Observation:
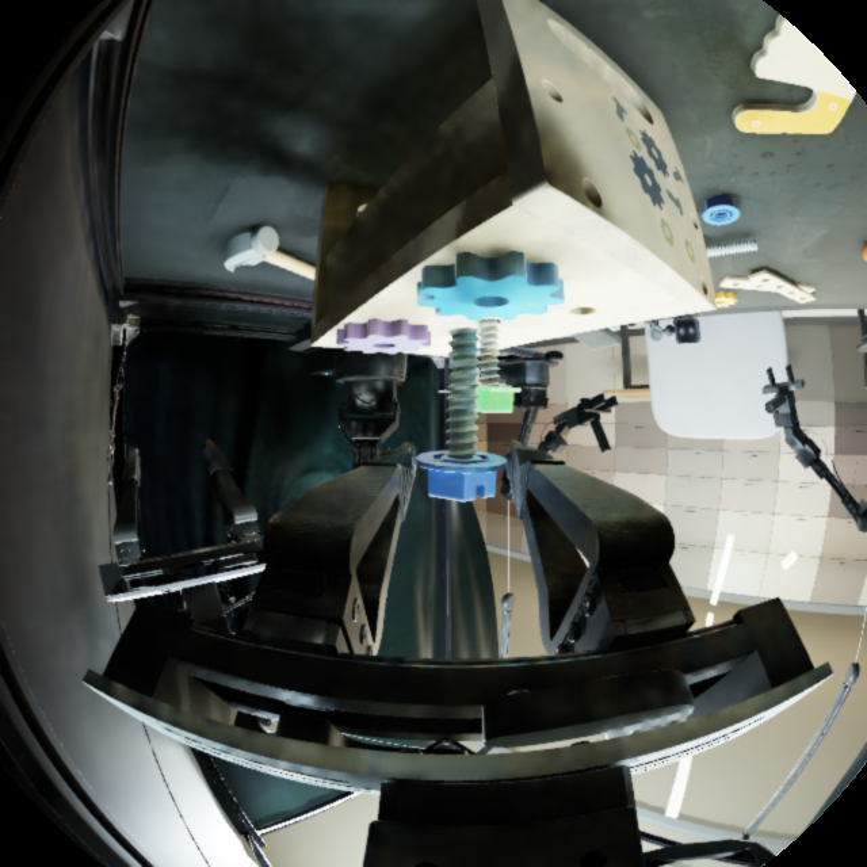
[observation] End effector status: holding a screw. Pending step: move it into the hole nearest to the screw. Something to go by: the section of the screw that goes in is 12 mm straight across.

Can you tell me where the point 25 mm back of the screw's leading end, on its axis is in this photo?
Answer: (461, 398)

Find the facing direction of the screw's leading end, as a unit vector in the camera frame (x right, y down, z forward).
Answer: [0.02, -0.99, -0.12]

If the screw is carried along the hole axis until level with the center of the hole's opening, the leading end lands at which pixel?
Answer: (462, 302)

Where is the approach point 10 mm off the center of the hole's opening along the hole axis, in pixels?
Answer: (492, 328)

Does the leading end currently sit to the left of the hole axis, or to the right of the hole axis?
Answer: left

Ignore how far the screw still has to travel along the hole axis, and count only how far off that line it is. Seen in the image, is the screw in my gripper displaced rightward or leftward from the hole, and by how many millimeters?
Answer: Leftward, 10.4 mm

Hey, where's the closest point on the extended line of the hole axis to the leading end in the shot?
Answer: (492, 328)

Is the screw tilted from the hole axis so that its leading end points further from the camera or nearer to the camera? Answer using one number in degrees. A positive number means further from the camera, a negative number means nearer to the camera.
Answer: -5

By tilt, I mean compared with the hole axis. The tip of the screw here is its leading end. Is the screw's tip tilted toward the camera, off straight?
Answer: Yes.

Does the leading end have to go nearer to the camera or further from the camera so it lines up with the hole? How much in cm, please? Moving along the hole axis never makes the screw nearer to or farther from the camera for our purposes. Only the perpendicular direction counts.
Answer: 0.02 cm nearer

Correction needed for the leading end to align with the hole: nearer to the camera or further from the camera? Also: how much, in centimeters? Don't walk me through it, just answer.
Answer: 0.02 cm nearer

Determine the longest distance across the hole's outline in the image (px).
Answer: 36

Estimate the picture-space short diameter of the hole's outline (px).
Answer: 11

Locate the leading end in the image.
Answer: (463, 329)

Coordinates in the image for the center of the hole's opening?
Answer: (491, 302)

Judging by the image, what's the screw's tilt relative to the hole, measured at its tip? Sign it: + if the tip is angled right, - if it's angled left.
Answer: 2°

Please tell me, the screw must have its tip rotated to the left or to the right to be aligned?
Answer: To the left.

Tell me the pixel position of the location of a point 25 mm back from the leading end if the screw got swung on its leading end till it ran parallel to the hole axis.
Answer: (464, 398)

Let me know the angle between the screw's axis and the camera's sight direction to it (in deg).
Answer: 81

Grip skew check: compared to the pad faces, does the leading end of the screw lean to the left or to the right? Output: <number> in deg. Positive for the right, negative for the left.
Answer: 0
